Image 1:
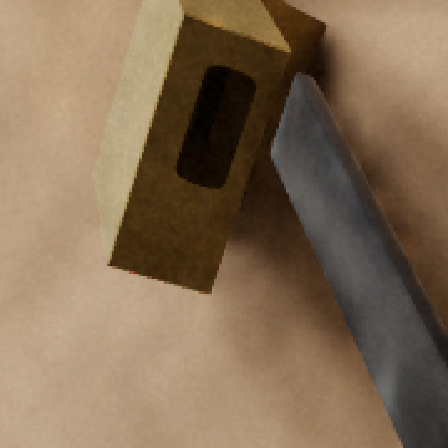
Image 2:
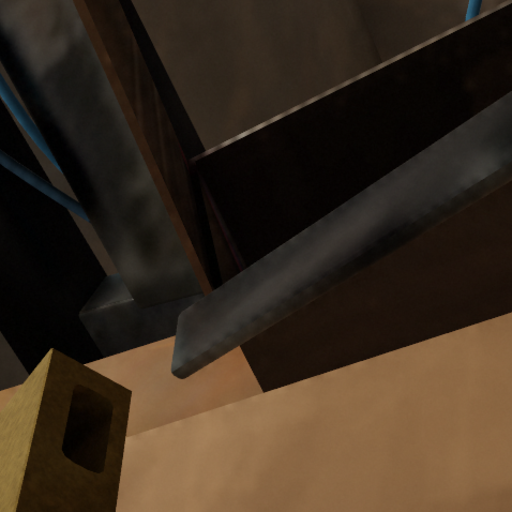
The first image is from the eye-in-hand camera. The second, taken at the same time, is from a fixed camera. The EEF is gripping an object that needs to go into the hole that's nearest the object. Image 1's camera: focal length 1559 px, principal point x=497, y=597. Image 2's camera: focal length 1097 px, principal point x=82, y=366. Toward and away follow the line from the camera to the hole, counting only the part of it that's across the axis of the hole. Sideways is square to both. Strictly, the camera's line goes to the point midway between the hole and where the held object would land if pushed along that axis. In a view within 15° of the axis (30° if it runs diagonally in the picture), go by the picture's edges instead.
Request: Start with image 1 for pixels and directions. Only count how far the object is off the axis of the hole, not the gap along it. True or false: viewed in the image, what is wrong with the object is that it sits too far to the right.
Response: True

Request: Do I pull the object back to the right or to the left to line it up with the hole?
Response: left

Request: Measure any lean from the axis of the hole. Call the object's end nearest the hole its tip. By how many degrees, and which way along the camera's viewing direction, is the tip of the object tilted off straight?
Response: 13.2° toward the camera

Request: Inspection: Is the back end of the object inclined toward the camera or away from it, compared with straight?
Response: The back end is inclined 13.2° away from the camera.

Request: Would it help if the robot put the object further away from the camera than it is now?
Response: Yes

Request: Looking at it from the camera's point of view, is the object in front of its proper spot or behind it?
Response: front

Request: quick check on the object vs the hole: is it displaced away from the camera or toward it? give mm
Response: toward the camera, 2 mm

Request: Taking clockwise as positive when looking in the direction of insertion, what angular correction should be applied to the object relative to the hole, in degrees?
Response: 4.4°

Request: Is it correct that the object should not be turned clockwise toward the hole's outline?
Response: No
